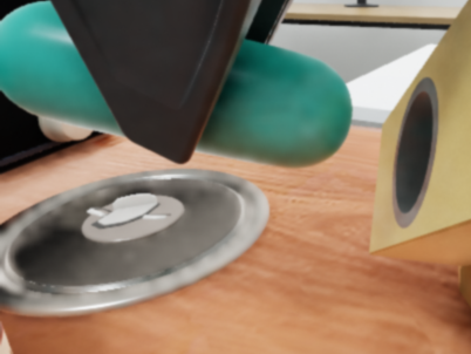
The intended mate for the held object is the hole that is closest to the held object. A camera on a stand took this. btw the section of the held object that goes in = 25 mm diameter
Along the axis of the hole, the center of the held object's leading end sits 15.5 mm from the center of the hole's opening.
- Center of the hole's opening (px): x=412, y=152
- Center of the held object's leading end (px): x=351, y=123
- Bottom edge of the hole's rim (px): x=401, y=212
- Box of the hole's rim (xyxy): [395, 91, 432, 213]
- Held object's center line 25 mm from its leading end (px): x=236, y=99
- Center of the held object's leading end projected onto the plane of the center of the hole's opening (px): x=418, y=135
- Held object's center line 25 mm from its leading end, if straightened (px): x=233, y=103
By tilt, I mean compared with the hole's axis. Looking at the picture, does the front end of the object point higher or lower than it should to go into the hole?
lower
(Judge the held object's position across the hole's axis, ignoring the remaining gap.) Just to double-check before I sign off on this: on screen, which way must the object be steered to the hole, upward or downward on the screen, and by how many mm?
Downward, 4 mm
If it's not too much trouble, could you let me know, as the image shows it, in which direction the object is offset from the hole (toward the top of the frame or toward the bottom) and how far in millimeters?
Toward the top of the frame, 4 mm
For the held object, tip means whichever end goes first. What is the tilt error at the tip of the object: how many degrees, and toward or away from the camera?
6° toward the camera
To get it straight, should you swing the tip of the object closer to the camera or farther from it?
farther
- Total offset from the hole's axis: 0.5 cm
